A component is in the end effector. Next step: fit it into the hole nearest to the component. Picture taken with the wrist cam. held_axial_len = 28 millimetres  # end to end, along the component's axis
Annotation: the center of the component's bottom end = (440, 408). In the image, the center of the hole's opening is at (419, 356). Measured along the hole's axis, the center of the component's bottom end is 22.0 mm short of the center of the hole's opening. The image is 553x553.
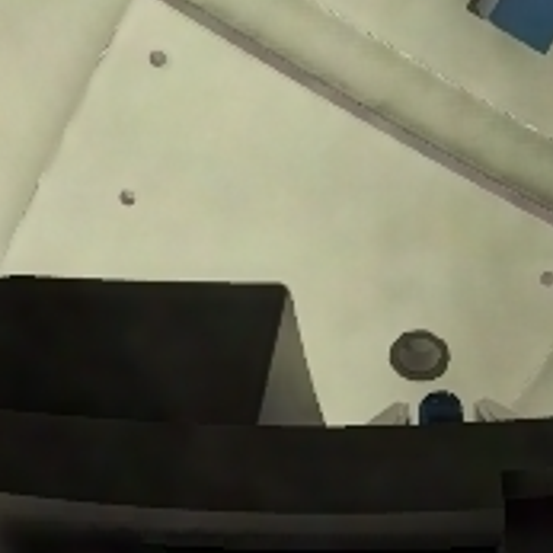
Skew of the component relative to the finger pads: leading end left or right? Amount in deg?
0°
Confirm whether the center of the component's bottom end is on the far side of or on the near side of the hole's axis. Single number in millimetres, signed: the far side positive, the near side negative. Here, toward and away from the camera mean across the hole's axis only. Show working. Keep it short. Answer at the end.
Leading end at (440, 408), hole at (419, 356)
Gap along the axis ≈ 22.0 mm
Pushed straight in, it lands at (436, 353)
Its miss has a component of 2.2 px to the near side
Scale that way ≈ 4.05 px/mm
Offset = 2.2 / 4.05 = 0.5 mm
So: -0.5
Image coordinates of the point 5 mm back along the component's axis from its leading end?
(441, 420)
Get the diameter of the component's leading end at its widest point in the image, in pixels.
44 px
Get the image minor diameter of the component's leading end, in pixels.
38 px
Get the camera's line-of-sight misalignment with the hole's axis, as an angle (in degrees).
29°
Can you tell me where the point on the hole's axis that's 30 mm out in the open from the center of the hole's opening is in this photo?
(423, 434)
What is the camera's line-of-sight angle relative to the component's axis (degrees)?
26°
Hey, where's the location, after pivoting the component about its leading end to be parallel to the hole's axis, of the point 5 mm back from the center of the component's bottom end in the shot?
(441, 422)
